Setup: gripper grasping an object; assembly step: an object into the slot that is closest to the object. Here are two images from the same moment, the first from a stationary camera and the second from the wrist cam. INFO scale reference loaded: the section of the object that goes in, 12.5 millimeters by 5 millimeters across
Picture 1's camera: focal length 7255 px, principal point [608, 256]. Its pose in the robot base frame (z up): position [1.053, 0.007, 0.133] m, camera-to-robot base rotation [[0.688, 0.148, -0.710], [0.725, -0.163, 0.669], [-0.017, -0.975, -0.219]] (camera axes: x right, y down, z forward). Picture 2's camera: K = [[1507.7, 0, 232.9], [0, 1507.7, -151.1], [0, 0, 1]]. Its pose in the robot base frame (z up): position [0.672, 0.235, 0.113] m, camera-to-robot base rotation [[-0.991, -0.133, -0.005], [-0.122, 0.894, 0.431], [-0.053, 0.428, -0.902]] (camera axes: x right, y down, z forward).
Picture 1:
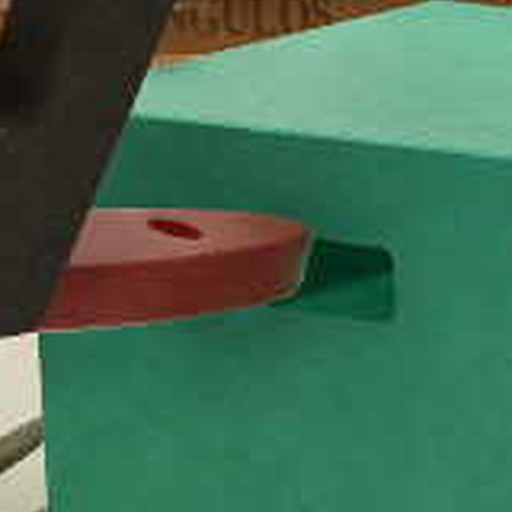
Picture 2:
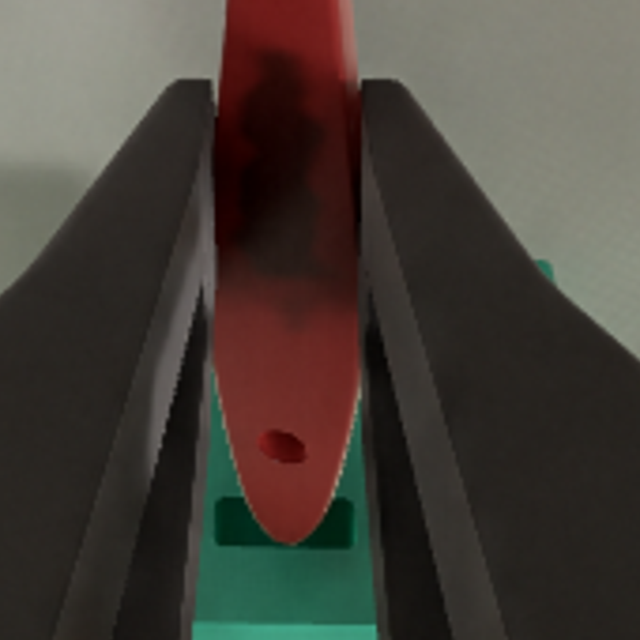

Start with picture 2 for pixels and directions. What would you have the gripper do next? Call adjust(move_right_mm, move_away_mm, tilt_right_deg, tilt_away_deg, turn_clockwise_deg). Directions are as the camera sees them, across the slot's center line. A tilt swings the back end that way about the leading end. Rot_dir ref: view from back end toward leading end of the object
adjust(-0.5, 2.2, 0, 8, -14)
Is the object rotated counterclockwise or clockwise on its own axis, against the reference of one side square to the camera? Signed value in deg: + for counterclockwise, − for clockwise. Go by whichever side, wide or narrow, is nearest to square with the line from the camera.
-14
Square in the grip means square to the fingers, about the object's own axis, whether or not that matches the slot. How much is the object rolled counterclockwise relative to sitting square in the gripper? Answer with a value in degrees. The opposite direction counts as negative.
-14
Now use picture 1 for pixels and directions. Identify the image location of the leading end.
[298, 253]
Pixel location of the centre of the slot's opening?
[327, 277]
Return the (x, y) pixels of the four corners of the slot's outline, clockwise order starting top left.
[258, 231], [393, 249], [396, 324], [262, 305]
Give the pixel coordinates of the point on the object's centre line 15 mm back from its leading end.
[162, 262]
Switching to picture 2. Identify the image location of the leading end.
[289, 522]
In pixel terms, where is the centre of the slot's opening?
[284, 522]
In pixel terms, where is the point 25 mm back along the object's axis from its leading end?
[288, 341]
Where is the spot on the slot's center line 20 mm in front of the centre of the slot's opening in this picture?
[285, 357]
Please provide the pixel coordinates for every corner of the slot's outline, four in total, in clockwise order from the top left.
[214, 496], [354, 498], [357, 548], [212, 546]
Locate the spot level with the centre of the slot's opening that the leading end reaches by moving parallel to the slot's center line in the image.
[289, 542]
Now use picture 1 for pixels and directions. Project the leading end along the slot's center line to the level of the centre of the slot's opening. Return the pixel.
[321, 247]
